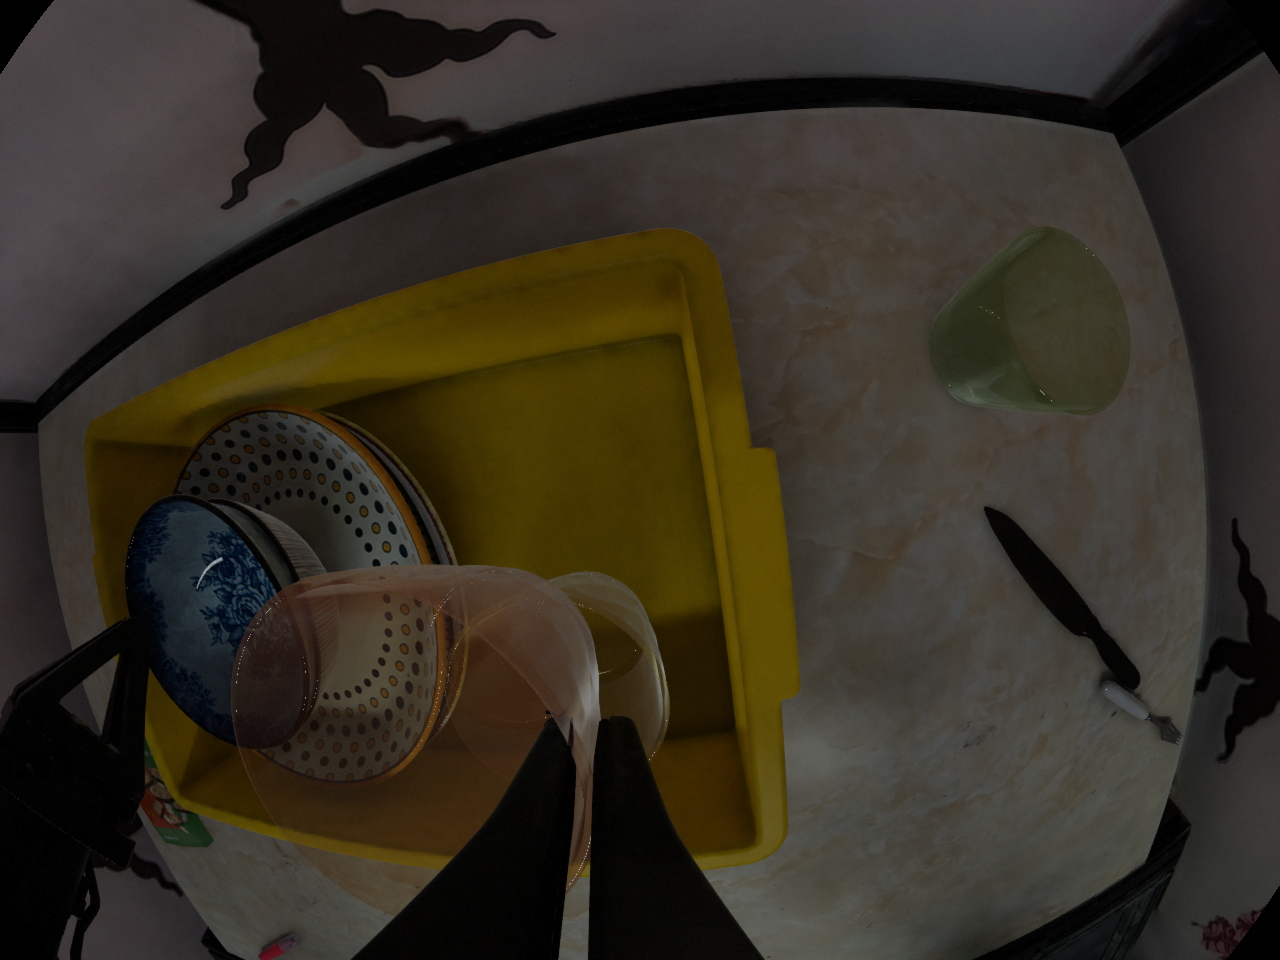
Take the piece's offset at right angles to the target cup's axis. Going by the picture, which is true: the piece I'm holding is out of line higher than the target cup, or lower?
higher
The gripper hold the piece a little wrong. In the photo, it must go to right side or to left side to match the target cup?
Right side
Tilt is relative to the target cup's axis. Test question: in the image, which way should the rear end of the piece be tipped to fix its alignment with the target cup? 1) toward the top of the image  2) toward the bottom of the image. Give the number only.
2
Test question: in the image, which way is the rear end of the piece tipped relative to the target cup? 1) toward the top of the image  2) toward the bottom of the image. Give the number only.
1
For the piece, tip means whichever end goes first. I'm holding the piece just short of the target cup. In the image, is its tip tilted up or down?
Down
